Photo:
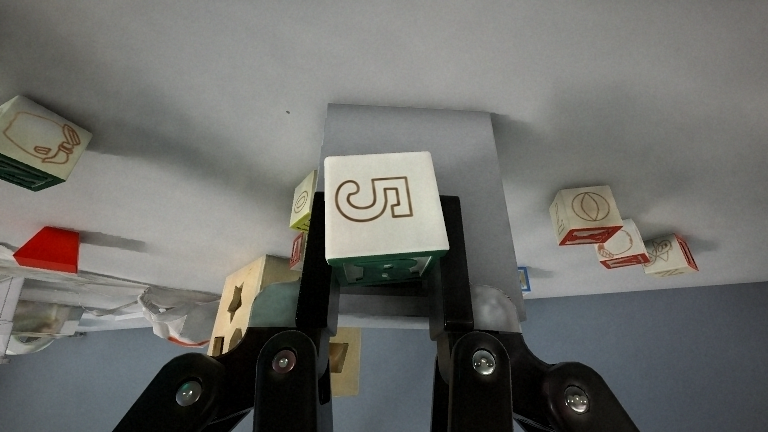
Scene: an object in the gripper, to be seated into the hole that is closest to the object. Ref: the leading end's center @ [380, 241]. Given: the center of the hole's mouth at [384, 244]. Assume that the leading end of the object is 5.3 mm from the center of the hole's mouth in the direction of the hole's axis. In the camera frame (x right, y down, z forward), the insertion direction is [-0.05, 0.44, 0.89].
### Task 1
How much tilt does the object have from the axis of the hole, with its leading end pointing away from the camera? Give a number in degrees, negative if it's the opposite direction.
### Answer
1
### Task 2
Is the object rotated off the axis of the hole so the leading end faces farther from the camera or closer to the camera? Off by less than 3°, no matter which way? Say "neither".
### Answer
neither
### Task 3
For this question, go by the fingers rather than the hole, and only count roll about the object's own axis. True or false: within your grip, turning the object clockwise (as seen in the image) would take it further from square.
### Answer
False
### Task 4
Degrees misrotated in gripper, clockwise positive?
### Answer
-7°
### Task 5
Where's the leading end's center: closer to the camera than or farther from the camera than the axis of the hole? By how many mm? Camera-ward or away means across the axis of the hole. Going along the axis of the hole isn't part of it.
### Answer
1 mm closer
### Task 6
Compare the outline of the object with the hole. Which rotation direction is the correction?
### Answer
Clockwise
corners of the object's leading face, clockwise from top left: [335, 206], [416, 200], [429, 280], [337, 288]
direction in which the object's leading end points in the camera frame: [-0.03, 0.44, 0.90]
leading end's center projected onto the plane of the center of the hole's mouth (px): [379, 246]
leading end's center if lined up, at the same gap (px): [385, 239]
